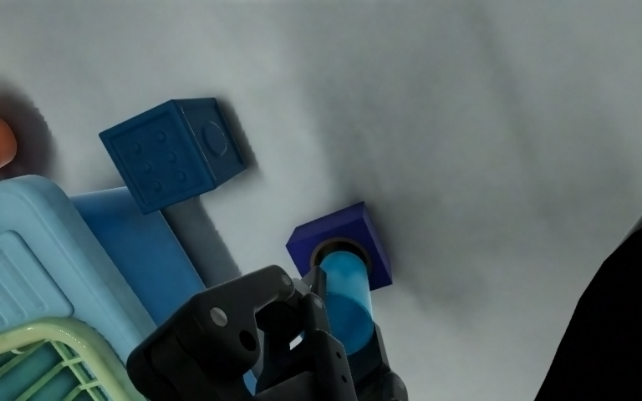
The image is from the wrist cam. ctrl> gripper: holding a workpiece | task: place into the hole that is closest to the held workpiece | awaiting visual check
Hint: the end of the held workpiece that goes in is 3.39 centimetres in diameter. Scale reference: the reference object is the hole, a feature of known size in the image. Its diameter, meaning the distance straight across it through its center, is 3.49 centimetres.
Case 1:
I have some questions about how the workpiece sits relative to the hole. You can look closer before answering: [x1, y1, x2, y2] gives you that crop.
[280, 220, 430, 370]
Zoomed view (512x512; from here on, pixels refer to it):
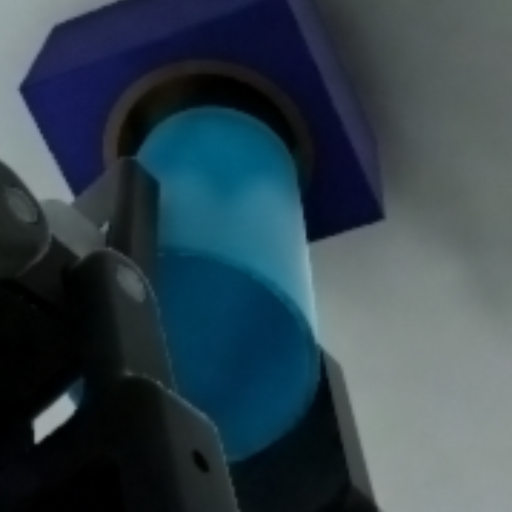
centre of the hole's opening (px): (206, 156)
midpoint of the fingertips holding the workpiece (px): (192, 290)
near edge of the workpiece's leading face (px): (227, 105)
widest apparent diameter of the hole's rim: 182 px
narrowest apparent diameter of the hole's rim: 159 px
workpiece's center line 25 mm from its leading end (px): (202, 251)
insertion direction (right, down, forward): [0.14, -0.30, 0.94]
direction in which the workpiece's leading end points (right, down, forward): [0.15, -0.33, 0.93]
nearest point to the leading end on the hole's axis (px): (206, 158)
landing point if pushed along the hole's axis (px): (216, 173)

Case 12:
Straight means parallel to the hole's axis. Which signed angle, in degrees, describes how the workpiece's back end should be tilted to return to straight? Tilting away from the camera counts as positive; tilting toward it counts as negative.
-2°

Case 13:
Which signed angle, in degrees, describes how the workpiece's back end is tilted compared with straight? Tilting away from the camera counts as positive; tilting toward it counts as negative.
+2°

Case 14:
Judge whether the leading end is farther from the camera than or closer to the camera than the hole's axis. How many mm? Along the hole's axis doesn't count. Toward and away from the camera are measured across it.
3.2 mm farther

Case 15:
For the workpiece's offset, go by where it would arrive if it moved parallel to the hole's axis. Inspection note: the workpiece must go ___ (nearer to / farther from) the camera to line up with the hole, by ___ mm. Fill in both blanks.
Nearer to, 3.2 mm
